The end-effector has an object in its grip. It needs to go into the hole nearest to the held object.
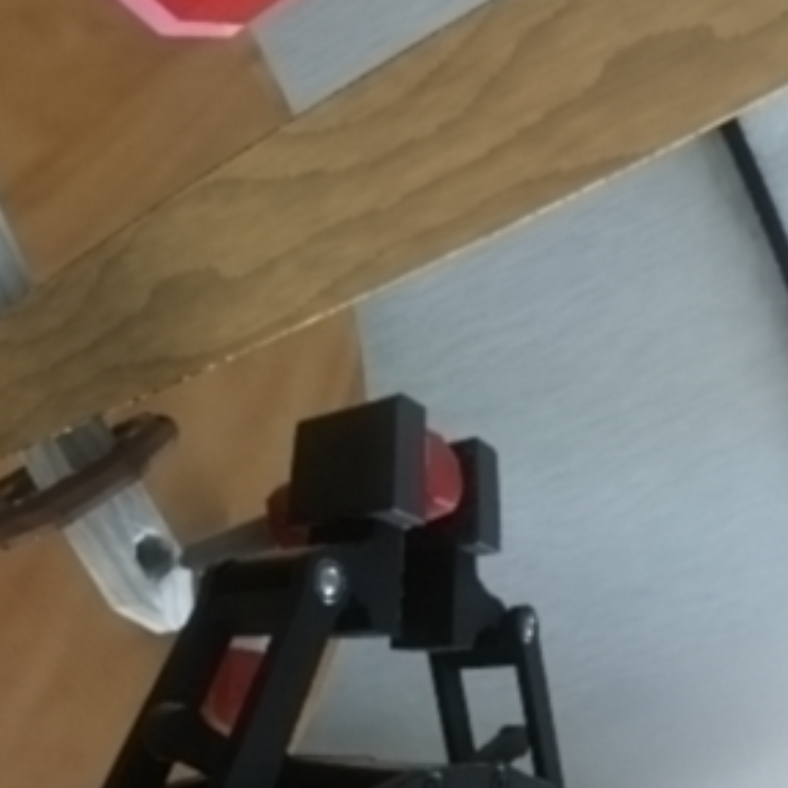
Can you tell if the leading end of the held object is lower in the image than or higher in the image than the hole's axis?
Lower
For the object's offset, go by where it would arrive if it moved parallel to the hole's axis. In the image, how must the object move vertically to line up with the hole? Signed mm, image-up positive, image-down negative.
+2.9 mm
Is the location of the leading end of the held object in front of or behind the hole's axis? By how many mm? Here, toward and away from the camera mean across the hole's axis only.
2.2 mm behind
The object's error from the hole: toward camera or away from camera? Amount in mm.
Away from camera, 2.2 mm.
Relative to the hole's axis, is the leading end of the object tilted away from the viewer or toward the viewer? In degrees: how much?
1° toward
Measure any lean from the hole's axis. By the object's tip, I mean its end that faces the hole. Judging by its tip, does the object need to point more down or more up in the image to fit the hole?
up
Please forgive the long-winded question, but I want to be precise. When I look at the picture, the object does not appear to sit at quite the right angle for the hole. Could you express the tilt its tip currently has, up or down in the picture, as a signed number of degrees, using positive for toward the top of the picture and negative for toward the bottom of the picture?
-5°
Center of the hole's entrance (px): (154, 553)
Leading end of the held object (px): (182, 562)
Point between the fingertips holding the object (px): (404, 443)
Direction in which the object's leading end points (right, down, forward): [-0.79, 0.49, 0.38]
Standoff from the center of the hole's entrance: 4.6 mm
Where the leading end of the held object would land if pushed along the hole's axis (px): (166, 566)
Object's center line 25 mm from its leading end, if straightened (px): (284, 539)
